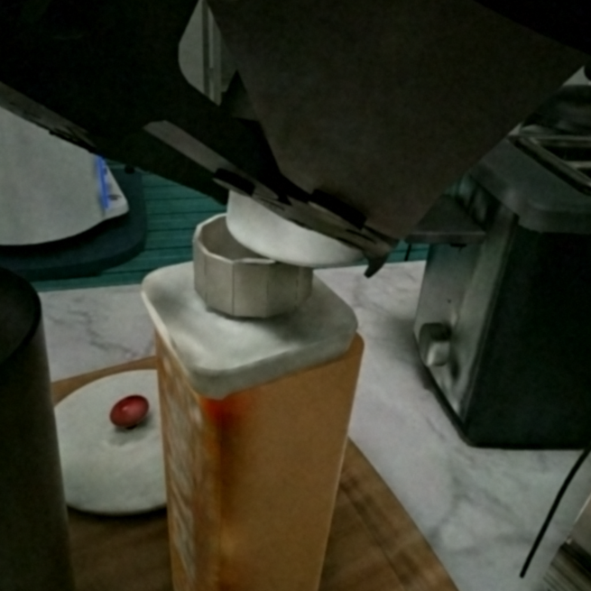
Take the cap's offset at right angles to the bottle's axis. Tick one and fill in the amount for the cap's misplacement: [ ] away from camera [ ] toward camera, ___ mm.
Toward camera, 12.8 mm
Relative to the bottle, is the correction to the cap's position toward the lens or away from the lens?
Away from the lens
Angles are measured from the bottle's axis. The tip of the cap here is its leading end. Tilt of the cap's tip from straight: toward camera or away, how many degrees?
Toward, 2°
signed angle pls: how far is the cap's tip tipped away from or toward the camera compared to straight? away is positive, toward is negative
-2°
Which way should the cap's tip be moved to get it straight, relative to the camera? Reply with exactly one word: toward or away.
away
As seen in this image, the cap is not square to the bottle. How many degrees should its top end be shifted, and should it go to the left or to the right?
5 degrees, to the left
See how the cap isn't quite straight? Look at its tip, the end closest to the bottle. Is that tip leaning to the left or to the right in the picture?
Left
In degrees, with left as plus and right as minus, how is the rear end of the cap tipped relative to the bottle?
-5°
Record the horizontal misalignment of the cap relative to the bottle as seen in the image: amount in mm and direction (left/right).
13.7 mm right
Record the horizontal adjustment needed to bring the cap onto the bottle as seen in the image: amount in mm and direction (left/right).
13.7 mm left
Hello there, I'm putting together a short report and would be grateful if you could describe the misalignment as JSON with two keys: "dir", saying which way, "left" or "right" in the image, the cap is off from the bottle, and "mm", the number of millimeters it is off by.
{"dir": "right", "mm": 13.7}
